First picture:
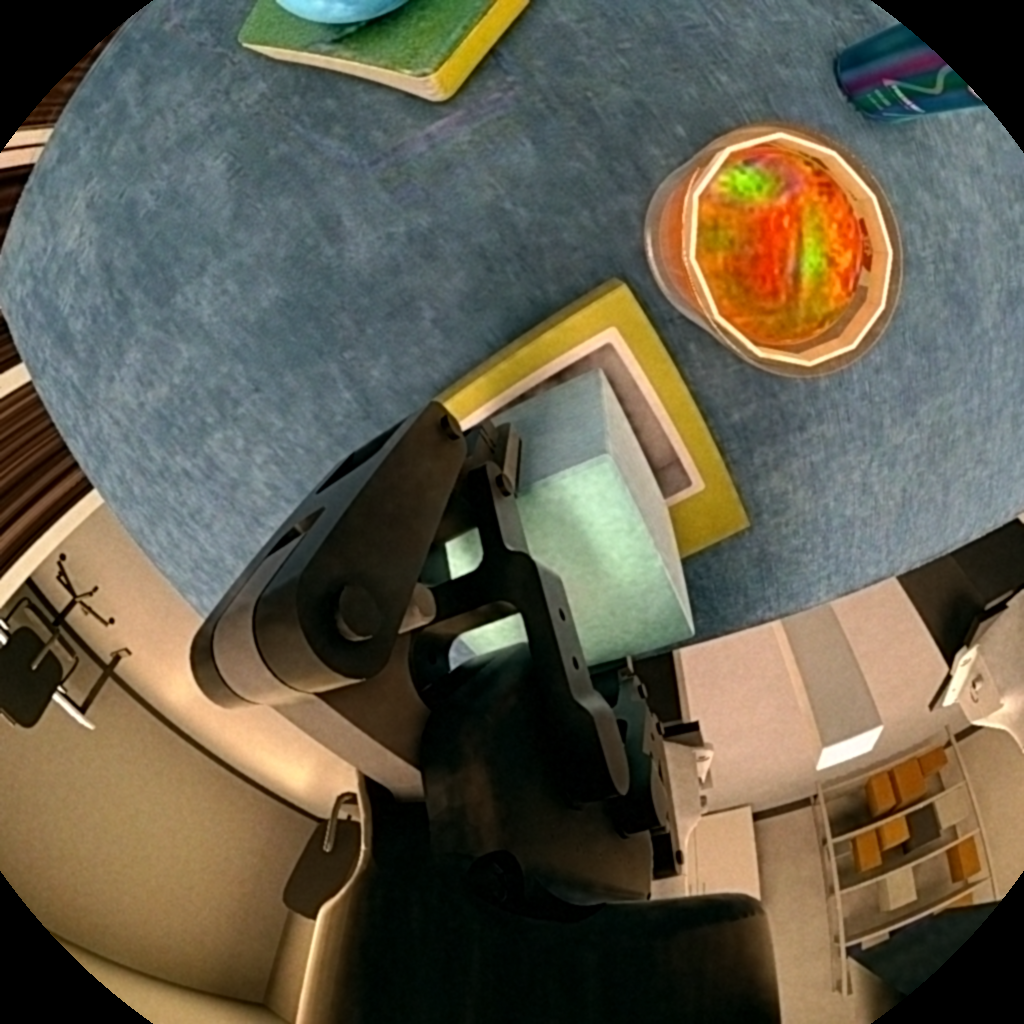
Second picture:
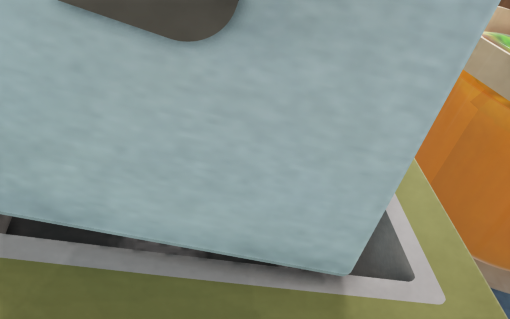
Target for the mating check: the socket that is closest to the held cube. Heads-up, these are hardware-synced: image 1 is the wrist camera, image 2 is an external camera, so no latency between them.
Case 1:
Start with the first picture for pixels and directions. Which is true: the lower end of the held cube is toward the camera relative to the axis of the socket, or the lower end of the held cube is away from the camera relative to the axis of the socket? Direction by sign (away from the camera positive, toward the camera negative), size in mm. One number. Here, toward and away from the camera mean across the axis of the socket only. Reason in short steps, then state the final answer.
The first picture: leading end at [558, 475], socket at [578, 460]
The second picture: leading end at [158, 116], socket at [206, 128]
Let g be the gap along the axis, d the offset away from the first picture's camera, and s the offset to the right in the first picture
s ≈ -8.0 mm
In the first picture it looks 6.2 mm out along the axis: 0.47 g + 0.88 d + 0.04 s = 6.2
In the second picture it looks -0.1 mm out along the axis: 0.84 g - 0.49 d - 0.22 s = -0.1
Solving: g = 1.6 mm, d = 6.6 mm
So: +6.6
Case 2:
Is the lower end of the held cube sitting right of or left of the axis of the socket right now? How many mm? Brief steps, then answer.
Leading end at [558, 475], socket at [578, 460]
Gap along the axis ≈ 1.6 mm
Pushed straight in, it lands at [558, 474]
Its miss has a component of 19.3 px left
Scale that way ≈ 2.4 px/mm
Offset = 19.3 / 2.4 = 8.0 mm
So: Left, 8.0 mm
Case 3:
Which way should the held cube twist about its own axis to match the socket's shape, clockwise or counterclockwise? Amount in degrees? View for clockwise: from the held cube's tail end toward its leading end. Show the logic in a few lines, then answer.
Across its leading end, its midline runs from [487, 507] to [637, 441]
Matched to the socket, that would run from [491, 512] to [634, 434]
So it's rolled about 5° clockwise
So: Counterclockwise, 5°
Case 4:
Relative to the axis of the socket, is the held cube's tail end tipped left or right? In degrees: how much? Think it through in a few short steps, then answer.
Leading end at [558, 475]
50 mm back along its center line: [551, 554]
If it were straight, that would be at [553, 554]
The difference has a component of 1.9 px left
At about 3.1 px/mm, that's 1.9 / 3.1 = 0.6 mm
Its tail end leans asin(0.6 / 50) = 1° that way, so its leading end points right
So: Left, 1°
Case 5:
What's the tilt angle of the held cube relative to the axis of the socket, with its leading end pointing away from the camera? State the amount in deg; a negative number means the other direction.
0
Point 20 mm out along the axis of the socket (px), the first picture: [578, 485]
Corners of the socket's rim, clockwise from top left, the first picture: [454, 438], [609, 338], [693, 485], [552, 554]
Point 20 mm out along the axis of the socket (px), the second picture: [228, 43]
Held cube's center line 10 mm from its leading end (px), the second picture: [166, 73]
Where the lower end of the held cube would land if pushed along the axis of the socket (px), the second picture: [157, 122]
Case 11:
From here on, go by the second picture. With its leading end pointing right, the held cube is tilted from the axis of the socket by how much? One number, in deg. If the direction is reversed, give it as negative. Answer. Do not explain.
+1
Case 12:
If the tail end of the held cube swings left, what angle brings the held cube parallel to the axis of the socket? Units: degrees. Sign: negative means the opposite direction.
-1
